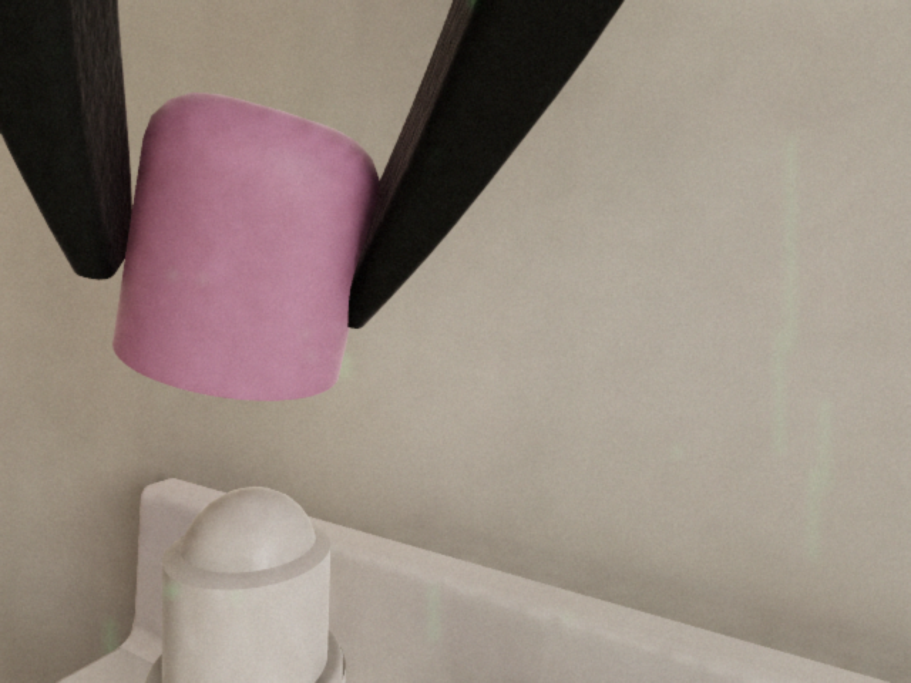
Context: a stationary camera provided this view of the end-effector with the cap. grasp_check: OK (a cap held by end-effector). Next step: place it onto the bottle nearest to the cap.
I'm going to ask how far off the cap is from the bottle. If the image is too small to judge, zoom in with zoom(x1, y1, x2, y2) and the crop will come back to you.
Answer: zoom(0, 100, 490, 590)
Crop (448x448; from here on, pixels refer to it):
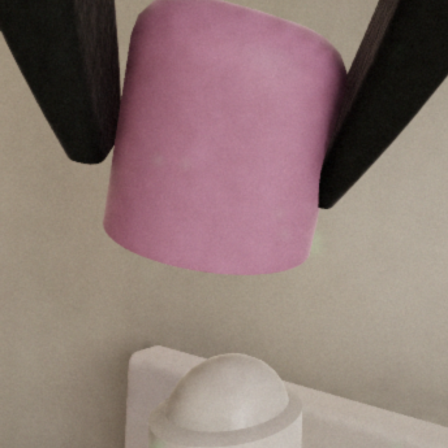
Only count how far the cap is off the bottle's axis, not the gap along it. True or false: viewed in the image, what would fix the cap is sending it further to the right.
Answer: True
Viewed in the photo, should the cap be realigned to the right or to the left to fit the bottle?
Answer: Right
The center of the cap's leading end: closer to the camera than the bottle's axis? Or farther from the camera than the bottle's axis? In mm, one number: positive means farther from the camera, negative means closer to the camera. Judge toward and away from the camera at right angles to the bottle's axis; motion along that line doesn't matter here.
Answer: -6
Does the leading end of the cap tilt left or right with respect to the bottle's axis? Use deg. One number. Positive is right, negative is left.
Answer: -9
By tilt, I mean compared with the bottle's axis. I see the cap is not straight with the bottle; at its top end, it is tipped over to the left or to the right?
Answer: It is tipped to the right.
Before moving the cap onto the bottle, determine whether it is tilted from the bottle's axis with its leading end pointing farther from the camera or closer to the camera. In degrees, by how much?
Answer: farther, 12°
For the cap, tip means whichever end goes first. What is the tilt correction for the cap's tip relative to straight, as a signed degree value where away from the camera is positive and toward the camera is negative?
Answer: -12°
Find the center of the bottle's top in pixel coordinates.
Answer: (229, 357)
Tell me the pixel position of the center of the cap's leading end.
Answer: (213, 235)
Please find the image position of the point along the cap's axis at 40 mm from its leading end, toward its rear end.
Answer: (254, 21)
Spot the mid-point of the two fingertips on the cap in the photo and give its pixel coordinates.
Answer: (229, 151)
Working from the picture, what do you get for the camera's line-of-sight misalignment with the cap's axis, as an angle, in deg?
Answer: 70°
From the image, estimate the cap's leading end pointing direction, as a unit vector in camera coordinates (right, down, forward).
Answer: [-0.27, 0.94, 0.23]
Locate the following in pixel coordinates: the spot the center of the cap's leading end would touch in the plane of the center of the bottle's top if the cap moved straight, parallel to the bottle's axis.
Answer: (212, 370)
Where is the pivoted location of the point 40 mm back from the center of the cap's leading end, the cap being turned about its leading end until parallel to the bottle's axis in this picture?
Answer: (215, 19)
